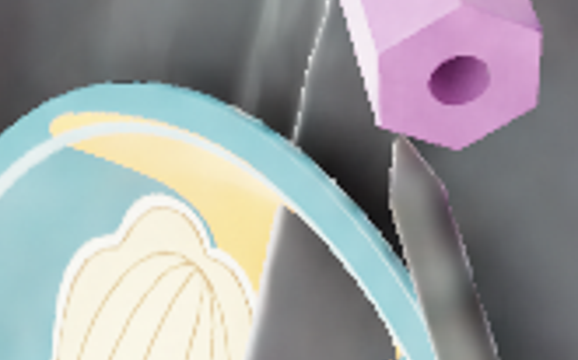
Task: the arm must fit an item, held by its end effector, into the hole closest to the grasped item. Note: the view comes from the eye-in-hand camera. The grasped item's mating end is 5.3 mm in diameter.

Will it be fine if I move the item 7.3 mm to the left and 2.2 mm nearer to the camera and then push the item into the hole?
Not yet. That move goes the wrong way. Swing the item's tail end 4.7° nearer to the camera, pivoting on its leading end. Move the item 7.3 mm to the right and 2.2 mm nearer to the camera. Then slide it straight in.
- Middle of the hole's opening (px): (459, 80)
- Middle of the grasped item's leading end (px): (401, 142)
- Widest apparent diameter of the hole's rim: 64 px
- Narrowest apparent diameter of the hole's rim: 48 px
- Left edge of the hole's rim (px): (429, 90)
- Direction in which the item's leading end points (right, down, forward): [-0.26, -0.76, 0.60]
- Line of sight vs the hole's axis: 42.0°
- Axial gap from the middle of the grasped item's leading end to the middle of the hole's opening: 3.3 mm
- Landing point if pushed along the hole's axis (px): (394, 120)
